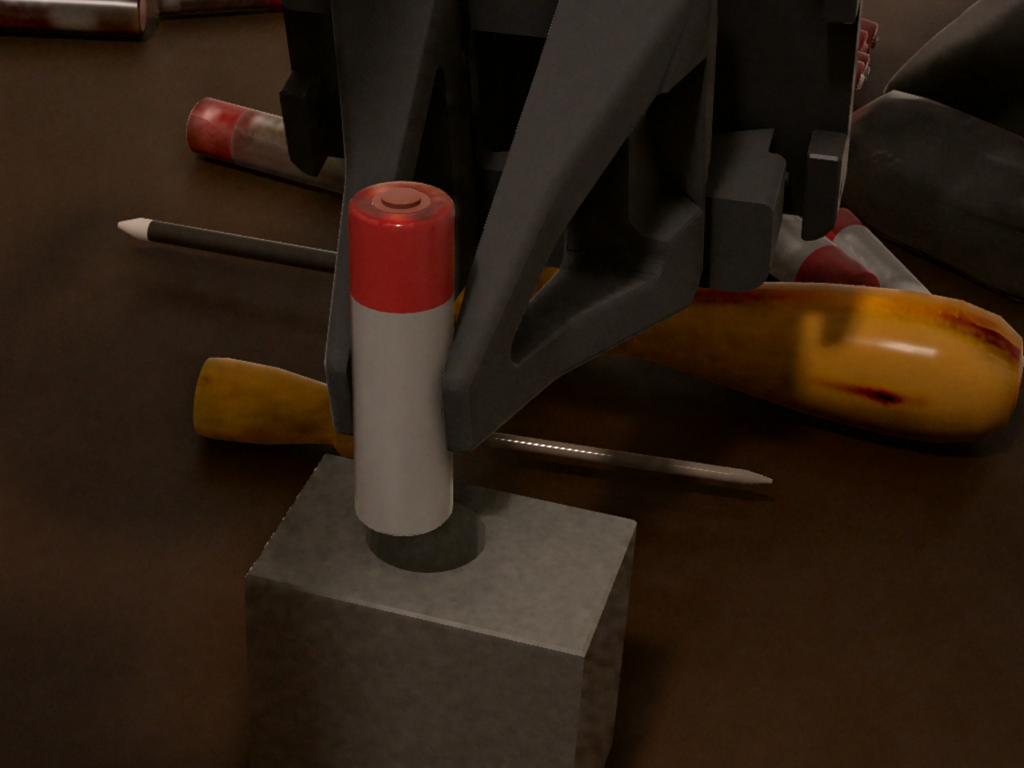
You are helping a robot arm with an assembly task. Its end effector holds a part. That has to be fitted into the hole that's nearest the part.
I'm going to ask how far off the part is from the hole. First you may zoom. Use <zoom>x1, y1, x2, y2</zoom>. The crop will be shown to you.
<zoom>190, 100, 790, 700</zoom>
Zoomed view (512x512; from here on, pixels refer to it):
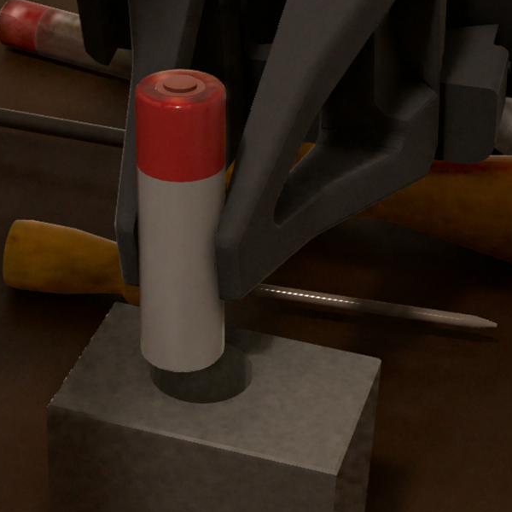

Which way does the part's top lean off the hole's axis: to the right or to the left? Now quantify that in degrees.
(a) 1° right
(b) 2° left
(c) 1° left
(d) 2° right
b

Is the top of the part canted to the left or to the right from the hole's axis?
left

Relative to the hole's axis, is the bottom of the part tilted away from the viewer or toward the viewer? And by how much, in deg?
4° toward

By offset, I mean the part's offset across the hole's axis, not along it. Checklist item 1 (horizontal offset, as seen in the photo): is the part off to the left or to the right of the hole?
Left

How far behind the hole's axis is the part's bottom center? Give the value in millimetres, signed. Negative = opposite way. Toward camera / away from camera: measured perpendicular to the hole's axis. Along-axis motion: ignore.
-2.0

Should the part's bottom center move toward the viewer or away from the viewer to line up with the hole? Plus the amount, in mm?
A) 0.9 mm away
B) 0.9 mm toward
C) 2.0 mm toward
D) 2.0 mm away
D

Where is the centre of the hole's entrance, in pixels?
(201, 370)

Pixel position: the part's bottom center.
(182, 350)

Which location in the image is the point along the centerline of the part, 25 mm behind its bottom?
(181, 222)

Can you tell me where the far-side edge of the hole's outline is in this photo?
(202, 338)

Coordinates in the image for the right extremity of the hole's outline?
(254, 371)

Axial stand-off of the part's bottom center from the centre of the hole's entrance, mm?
5.7 mm

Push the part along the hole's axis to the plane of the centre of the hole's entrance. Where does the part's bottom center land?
(181, 376)

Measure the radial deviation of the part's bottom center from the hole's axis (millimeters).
3.9
